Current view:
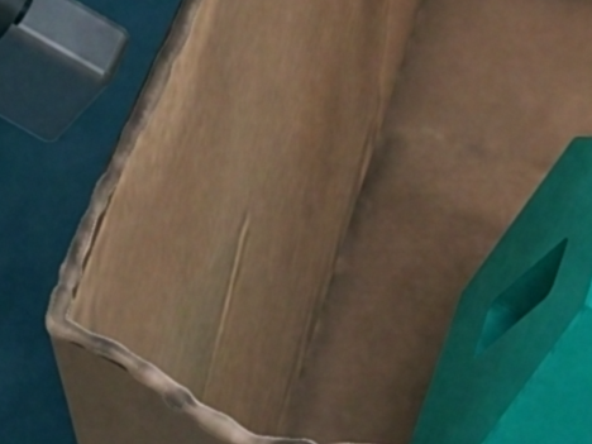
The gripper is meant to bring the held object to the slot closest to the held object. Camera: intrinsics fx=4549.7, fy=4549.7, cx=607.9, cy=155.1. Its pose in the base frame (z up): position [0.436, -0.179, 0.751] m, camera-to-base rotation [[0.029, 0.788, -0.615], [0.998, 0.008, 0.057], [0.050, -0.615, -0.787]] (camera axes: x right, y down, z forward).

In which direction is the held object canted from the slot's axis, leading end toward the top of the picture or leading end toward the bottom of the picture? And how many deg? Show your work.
Leading end at (93, 90)
10 mm back along its center line: (44, 62)
If it were straight, that would be at (44, 62)
The difference has a component of 0.2 px toward the top of the picture
At about 5.74 px/mm, that's 0.2 / 5.74 = 0.0 mm
Its tail end leans asin(0.0 / 10) = 0° that way
Answer: 0°
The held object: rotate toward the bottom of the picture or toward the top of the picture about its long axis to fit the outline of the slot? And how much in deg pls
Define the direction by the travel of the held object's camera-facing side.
3° up
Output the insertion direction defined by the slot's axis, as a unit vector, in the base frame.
[0.24, 0.85, -0.47]
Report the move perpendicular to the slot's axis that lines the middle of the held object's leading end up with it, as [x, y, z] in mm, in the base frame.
[-4.9, 2.3, 1.6]
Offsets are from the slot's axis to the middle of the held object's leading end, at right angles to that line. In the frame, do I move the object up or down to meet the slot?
up
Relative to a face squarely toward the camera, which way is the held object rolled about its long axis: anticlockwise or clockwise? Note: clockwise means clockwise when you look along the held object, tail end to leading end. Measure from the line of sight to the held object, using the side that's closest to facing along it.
Anticlockwise
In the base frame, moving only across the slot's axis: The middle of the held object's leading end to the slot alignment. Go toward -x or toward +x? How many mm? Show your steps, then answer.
Move toward the bottom of the picture ≈ -5.4 mm, along [0.70, -0.49, -0.53]
Move further from the camera ≈ 1.8 mm, along [-0.68, -0.20, -0.71]
x: -5.4 × 0.7 + 1.8 × -0.68 = -5.0 mm
Answer: 5.0 mm -x
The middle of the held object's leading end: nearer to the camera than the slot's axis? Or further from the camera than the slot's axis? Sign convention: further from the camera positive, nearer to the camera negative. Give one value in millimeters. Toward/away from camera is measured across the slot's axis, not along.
-1.8
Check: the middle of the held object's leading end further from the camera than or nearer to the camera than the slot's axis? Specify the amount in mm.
1.8 mm nearer
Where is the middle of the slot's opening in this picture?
(520, 298)
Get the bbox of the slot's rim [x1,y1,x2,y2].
[471, 233, 570, 361]
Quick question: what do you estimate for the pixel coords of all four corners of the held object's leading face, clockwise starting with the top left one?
(136, 31), (112, 84), (51, 148), (75, 96)
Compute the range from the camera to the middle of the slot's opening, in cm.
82.1 cm
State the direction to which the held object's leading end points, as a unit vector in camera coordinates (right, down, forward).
[0.83, 0.49, 0.26]
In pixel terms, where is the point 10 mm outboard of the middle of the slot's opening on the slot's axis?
(473, 271)
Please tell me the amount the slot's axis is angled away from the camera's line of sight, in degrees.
75
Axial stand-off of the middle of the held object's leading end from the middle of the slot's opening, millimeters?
86.4 mm
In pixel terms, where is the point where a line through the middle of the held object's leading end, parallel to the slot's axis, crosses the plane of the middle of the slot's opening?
(507, 325)
